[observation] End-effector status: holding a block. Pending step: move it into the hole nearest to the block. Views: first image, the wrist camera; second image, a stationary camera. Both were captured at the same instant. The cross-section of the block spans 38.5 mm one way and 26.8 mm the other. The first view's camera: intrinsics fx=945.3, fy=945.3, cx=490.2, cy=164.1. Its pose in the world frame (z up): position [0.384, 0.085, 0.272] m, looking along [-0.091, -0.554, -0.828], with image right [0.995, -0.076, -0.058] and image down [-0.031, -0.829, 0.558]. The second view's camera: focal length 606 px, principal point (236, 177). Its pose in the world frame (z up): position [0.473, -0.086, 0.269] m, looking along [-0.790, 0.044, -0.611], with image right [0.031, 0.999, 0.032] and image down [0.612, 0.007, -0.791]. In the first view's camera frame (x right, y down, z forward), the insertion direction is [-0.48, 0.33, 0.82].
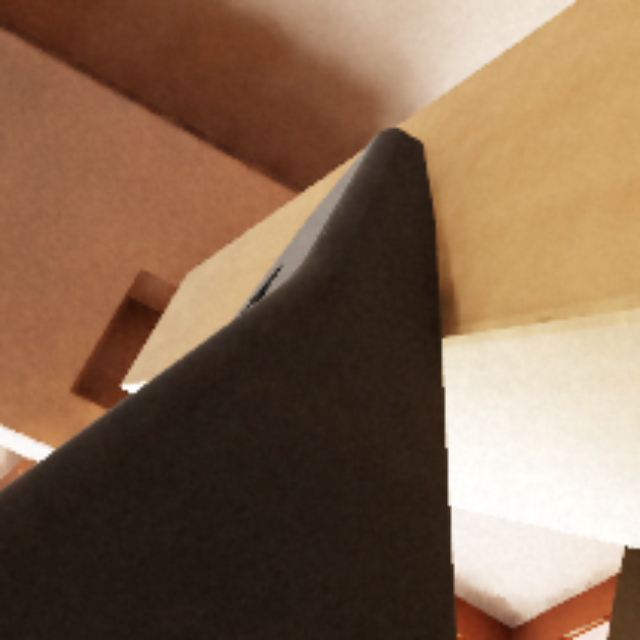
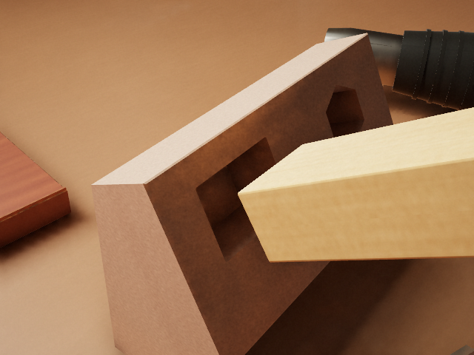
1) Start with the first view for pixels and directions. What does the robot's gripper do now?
Tilt the block's rear end 6.7° toward the top of the picture, pivoting on its leading end. Shift the block 4 mm left and 3 mm toward the top of the picture. Then push it straight in.
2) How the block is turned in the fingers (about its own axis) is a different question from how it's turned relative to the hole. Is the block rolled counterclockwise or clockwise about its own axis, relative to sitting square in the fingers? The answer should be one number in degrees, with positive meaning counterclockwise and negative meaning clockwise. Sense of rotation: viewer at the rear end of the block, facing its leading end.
-0.8
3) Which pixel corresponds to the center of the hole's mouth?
(192, 369)
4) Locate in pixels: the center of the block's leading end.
(236, 370)
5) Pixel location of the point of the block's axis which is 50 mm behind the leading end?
(300, 360)
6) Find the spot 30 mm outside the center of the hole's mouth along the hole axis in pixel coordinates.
(224, 348)
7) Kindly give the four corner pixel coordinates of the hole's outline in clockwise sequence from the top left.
(141, 267), (301, 349), (244, 472), (68, 391)
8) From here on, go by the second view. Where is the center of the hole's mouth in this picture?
(246, 197)
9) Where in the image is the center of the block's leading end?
(286, 200)
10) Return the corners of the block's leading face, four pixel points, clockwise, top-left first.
(236, 193), (302, 143), (329, 207), (269, 263)
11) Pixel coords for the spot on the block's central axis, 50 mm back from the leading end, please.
(410, 185)
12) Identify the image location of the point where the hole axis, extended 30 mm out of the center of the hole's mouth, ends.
(308, 197)
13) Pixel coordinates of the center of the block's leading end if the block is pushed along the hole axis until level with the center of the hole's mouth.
(237, 200)
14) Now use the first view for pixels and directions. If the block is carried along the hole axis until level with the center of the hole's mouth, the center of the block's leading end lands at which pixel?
(209, 385)
